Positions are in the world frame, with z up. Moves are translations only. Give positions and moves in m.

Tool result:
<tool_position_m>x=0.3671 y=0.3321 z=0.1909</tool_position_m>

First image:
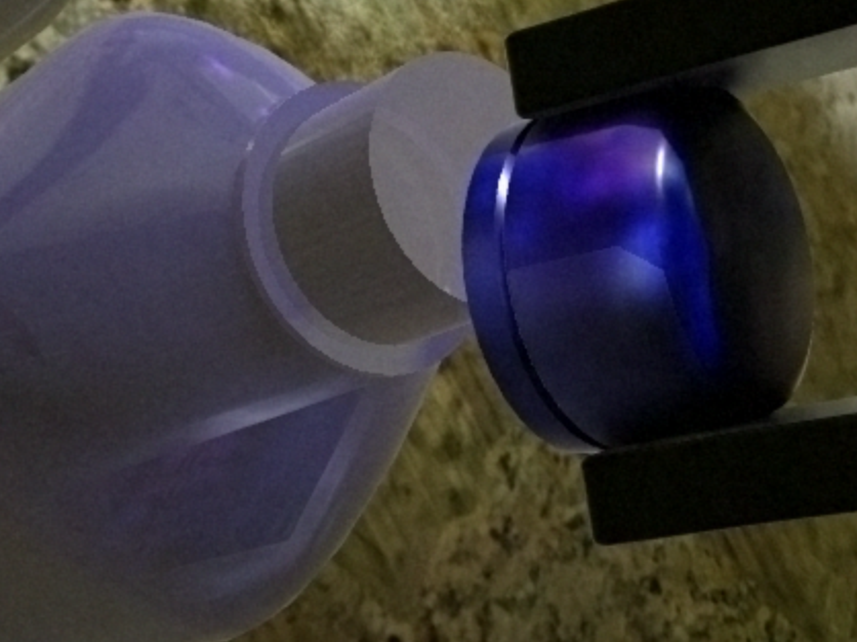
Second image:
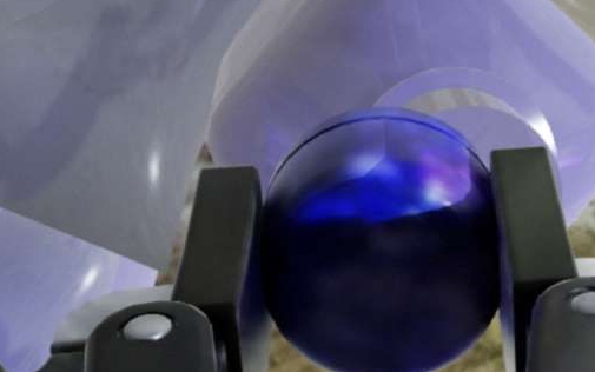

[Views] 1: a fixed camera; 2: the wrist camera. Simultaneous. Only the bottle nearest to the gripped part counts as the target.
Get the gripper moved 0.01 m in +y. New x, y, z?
x=0.3671 y=0.3421 z=0.1909
